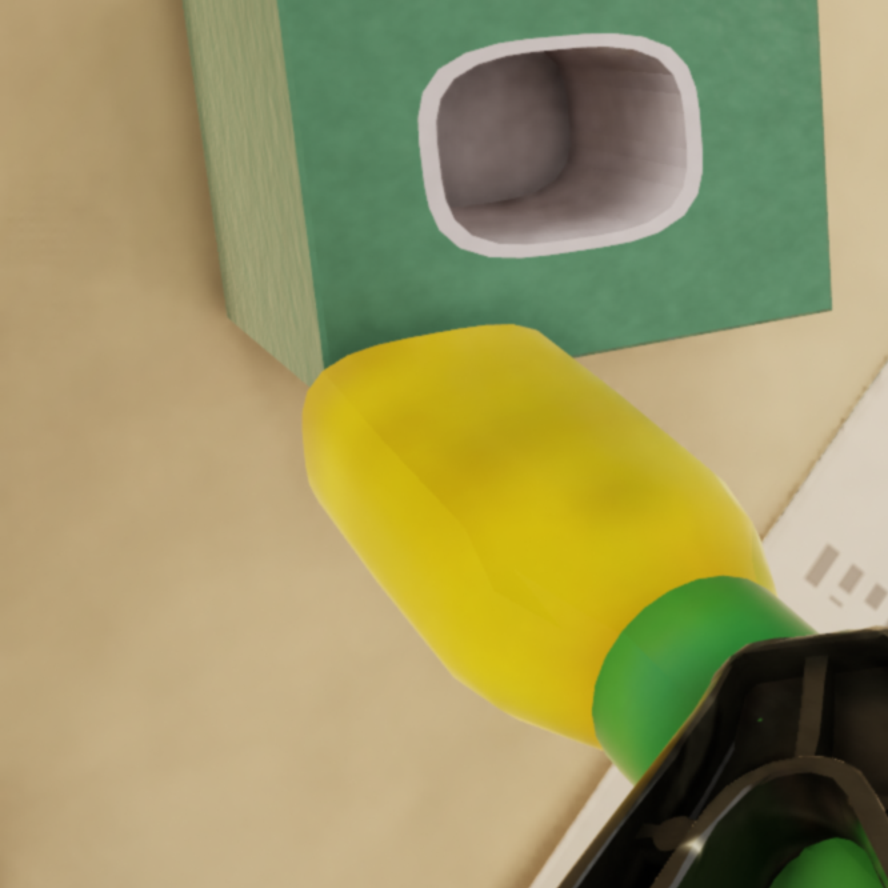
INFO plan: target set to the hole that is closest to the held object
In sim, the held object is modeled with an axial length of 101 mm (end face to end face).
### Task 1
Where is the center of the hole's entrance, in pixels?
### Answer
x=566, y=145

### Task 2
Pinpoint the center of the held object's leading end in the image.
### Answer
x=430, y=413

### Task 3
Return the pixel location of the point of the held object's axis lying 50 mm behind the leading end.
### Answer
x=659, y=647

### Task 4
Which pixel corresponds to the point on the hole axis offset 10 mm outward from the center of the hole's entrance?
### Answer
x=600, y=152

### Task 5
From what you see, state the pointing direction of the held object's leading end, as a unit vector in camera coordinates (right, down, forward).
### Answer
[-0.50, -0.36, 0.79]

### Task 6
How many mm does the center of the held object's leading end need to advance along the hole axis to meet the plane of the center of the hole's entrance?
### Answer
18.1 mm

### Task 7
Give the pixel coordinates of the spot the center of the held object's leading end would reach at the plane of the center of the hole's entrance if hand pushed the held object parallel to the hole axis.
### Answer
x=382, y=378

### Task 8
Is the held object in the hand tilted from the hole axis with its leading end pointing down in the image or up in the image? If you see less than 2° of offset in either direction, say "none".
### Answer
Up

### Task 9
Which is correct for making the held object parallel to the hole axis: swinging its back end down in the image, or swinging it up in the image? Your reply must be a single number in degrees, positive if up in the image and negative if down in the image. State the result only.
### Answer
8

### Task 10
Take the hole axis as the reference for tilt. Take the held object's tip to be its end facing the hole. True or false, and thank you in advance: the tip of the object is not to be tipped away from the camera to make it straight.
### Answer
False

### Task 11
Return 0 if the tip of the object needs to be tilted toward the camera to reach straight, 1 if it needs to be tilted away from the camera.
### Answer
1

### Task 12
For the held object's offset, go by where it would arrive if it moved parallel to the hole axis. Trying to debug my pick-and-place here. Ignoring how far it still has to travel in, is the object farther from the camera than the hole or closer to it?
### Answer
Closer
